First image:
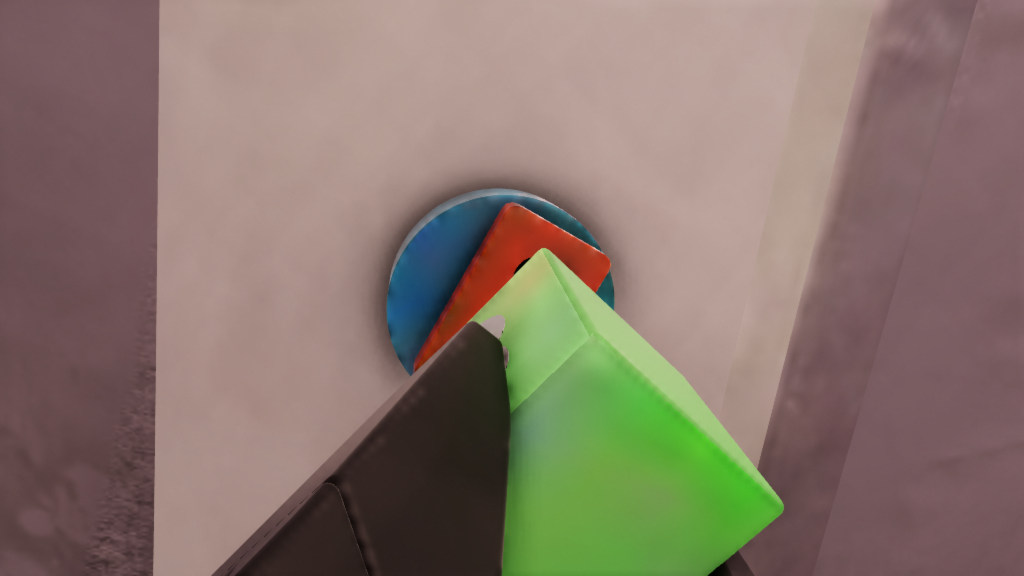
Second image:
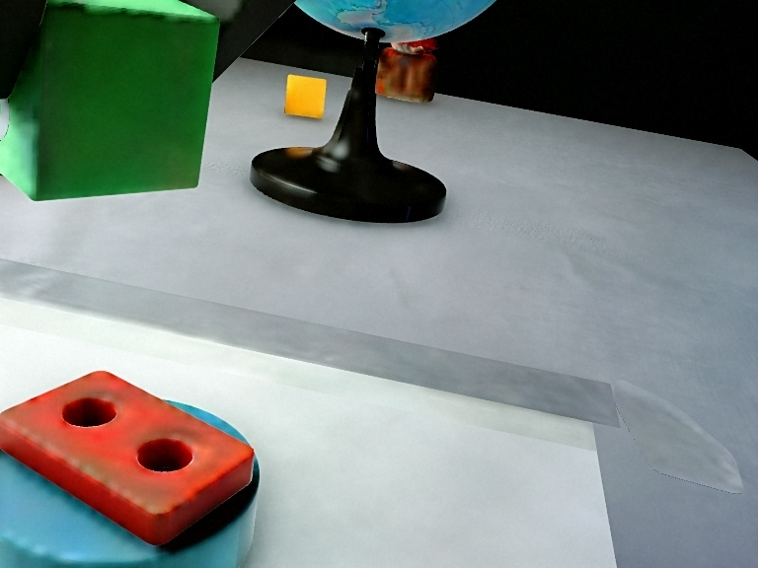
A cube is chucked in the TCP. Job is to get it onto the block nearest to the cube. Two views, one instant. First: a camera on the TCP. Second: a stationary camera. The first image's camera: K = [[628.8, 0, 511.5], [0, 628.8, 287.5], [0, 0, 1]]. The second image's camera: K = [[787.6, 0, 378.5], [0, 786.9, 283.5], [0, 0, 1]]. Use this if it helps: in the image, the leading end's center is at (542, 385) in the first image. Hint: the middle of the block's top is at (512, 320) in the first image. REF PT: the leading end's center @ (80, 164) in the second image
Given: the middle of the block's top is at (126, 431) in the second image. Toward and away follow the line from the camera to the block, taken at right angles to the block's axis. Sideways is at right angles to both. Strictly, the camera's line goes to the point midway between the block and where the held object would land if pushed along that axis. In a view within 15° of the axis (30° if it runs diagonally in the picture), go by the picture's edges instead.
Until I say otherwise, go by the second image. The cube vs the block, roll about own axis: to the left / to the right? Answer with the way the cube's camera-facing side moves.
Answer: left

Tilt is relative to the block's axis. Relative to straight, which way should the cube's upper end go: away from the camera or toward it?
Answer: Its upper end should go away from the camera.

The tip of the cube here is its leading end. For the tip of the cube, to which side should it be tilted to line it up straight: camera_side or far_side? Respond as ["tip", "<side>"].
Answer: ["tip", "camera_side"]

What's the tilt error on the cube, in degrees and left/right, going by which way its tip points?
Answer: 3° left

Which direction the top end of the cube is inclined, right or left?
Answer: It is inclined to the right.

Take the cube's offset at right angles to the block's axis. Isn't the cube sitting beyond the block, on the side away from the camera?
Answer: No

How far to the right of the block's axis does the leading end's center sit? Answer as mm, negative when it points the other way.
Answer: -8.8

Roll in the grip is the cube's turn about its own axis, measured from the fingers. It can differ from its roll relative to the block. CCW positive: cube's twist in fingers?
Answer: -2°

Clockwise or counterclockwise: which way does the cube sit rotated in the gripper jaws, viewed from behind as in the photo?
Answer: Clockwise
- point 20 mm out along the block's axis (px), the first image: (529, 354)
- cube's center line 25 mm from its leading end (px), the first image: (582, 512)
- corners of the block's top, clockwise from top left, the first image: (512, 200), (616, 261), (513, 429), (408, 380)
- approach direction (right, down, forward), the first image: [-0.15, -0.26, 0.95]
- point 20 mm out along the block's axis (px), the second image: (130, 337)
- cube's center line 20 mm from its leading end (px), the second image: (88, 37)
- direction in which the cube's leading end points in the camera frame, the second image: [-0.22, 0.88, 0.41]
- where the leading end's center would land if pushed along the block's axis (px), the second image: (76, 437)
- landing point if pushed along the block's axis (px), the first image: (493, 285)

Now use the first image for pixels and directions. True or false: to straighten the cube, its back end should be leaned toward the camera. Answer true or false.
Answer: true

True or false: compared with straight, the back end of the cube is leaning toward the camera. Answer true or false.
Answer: false

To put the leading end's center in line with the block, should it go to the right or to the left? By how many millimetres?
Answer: right, 0.3 mm
